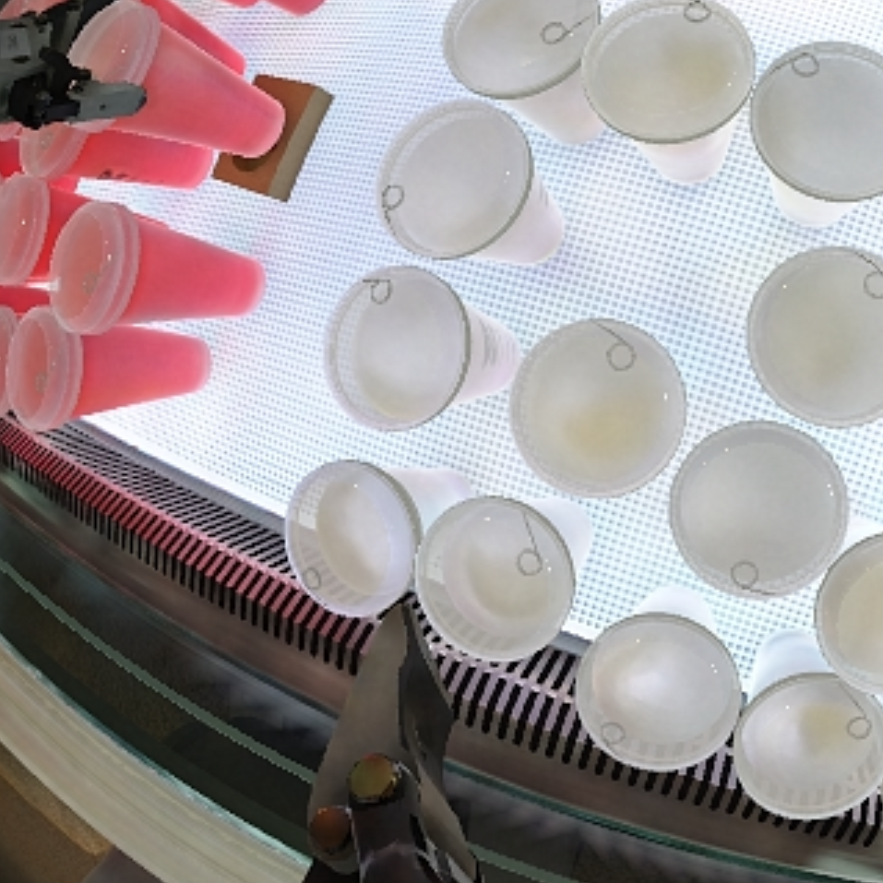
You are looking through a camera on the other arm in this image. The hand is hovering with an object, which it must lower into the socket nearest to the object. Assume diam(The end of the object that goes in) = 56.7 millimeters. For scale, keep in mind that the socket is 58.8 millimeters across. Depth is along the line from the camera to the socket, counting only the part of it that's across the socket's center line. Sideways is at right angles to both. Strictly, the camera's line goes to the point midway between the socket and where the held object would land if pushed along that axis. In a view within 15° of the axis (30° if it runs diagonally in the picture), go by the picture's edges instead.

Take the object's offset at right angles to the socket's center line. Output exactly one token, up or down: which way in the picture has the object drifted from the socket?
up

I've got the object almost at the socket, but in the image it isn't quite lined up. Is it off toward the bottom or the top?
top
